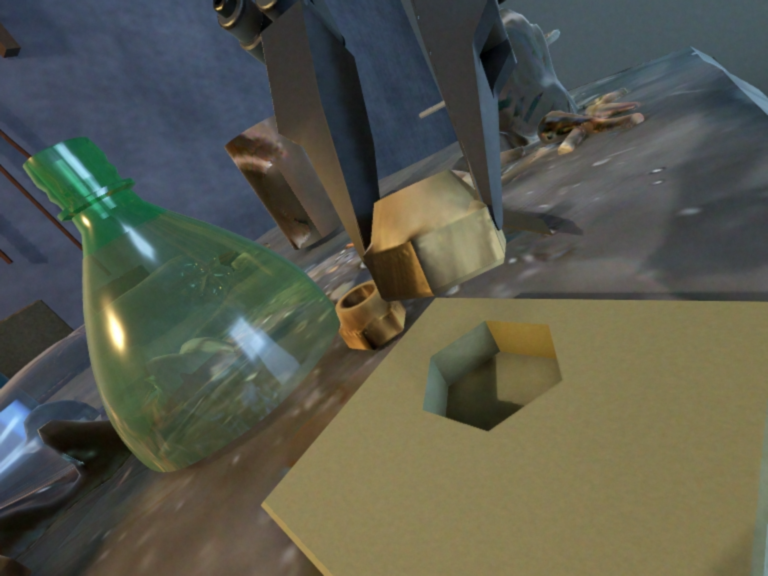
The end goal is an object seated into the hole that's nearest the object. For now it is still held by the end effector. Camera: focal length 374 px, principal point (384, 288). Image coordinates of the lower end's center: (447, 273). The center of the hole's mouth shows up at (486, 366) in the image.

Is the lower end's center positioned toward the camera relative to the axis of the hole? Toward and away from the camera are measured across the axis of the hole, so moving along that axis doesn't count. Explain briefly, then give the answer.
Lower end at (447, 273), hole at (486, 366)
Gap along the axis ≈ 23.6 mm
Pushed straight in, it lands at (490, 358)
Its miss has a component of 5.7 px away from the camera
Scale that way ≈ 3.02 px/mm
Offset = 5.7 / 3.02 = 1.9 mm
Answer: no
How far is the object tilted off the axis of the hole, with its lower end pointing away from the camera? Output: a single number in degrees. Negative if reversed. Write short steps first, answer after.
If it were straight, the object would be seen about 64° from end-on
It's seen about 78° from end-on
Its tail end leans 78 - 64 = 14° away from the camera, so its lower end points toward the camera
Answer: -14
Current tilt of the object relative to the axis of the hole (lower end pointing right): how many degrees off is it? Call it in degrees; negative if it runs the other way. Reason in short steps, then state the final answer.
Lower end at (447, 273)
10 mm back along its center line: (428, 227)
If it were straight, that would be at (425, 231)
The difference has a component of 4.4 px right
At about 5.29 px/mm, that's 4.4 / 5.29 = 0.8 mm
Its tail end leans asin(0.8 / 10) = 5° that way, so its lower end points left
Answer: -5
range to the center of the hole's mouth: 8.7 cm
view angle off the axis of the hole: 50°
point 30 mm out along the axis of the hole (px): (427, 253)
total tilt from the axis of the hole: 14°
